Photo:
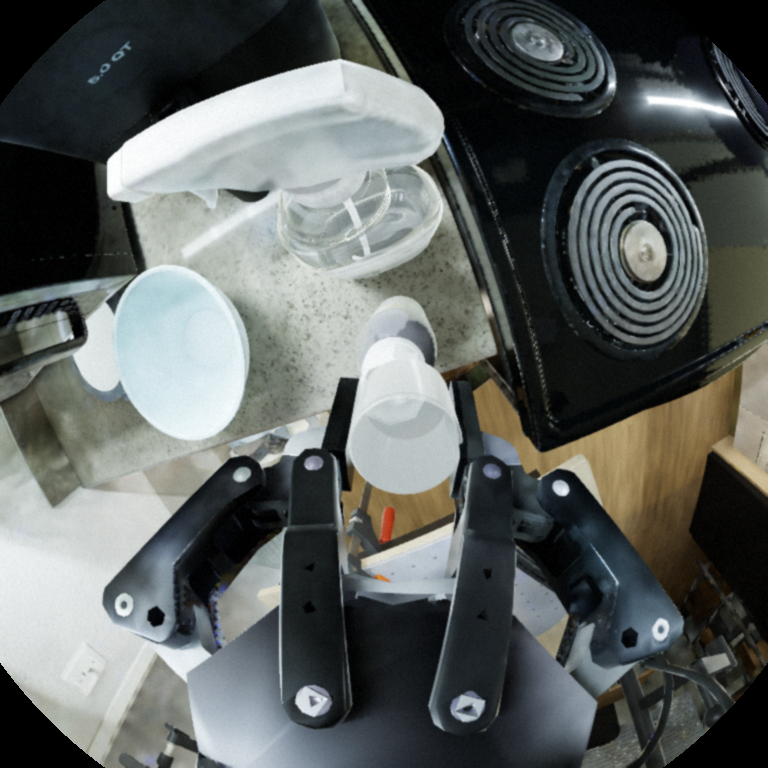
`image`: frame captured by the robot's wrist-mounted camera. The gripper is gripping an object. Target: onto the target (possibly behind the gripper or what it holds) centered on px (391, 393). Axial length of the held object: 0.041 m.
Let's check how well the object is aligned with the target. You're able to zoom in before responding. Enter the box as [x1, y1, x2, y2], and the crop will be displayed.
[310, 320, 480, 490]
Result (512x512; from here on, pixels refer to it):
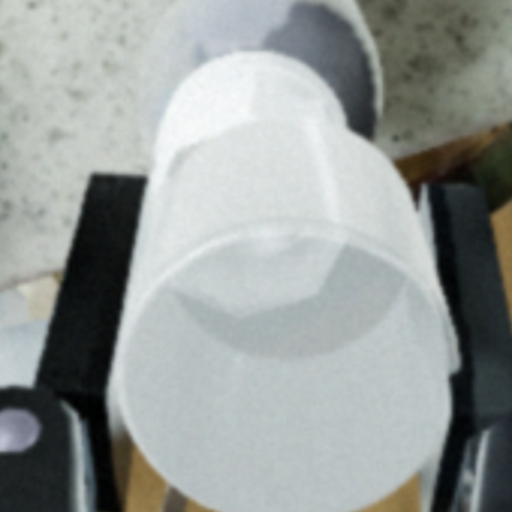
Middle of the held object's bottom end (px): (287, 246)
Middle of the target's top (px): (244, 221)
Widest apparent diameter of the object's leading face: 265 px
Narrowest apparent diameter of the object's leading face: 249 px
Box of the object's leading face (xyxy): [154, 115, 419, 366]
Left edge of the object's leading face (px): (154, 236)
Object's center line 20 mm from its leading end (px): (286, 304)
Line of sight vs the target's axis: 21 degrees
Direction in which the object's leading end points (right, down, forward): [0.07, -0.28, 0.96]
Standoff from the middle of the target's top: 4 mm
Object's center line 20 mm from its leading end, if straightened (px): (285, 312)
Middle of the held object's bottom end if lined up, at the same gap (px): (243, 232)
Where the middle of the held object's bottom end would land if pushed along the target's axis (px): (287, 234)

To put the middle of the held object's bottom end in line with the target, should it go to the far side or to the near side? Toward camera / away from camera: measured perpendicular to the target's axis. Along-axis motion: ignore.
Near side

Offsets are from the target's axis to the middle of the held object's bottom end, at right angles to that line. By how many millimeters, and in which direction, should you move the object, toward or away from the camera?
2 mm toward the camera

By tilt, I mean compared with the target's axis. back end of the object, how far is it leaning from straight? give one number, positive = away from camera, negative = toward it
-3°
